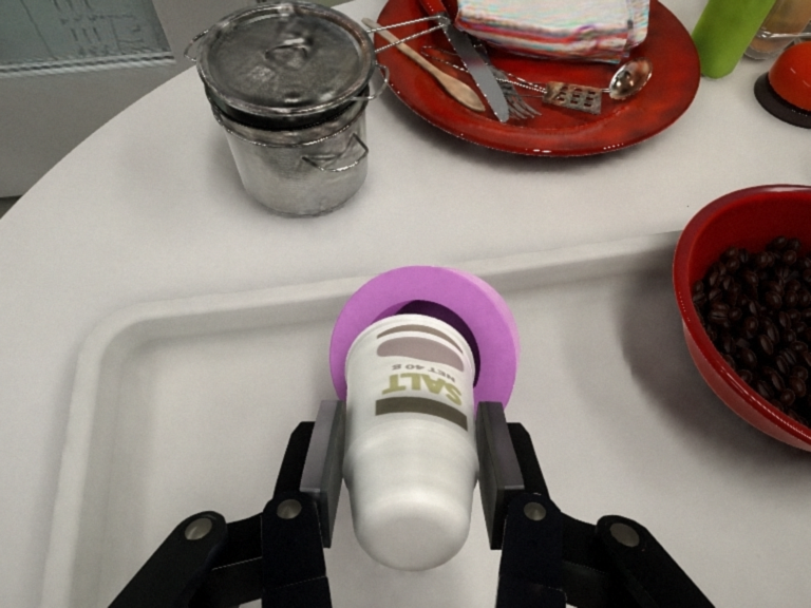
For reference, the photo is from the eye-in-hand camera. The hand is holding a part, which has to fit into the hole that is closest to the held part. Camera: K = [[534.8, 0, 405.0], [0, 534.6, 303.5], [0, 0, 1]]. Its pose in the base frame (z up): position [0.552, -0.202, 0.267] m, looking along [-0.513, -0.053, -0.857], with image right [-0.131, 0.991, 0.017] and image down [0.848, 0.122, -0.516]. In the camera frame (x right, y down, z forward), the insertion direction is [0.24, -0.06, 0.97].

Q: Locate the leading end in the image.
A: (409, 369)
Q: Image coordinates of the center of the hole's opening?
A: (418, 361)
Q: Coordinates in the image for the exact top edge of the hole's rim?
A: (418, 299)
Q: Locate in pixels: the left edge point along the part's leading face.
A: (346, 375)
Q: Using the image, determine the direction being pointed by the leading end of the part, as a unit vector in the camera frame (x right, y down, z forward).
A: [0.00, -0.46, 0.89]
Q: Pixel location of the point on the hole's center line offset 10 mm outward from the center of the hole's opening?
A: (412, 365)
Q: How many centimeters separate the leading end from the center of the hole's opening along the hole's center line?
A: 1.3 cm
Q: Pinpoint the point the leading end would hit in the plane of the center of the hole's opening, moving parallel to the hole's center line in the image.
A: (418, 363)
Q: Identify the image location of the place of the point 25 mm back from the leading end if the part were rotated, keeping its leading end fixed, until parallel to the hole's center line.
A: (390, 383)
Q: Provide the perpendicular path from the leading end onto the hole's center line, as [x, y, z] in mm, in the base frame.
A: [-0.7, 0.0, 0.5]
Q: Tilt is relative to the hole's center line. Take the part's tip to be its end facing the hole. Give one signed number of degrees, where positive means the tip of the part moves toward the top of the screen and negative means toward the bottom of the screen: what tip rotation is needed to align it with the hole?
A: -24
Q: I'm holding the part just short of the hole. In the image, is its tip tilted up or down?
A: Up
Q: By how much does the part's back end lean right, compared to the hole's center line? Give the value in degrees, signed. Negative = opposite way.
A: 13
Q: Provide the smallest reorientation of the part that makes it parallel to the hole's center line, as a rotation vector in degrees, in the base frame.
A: [11, -22, -13]
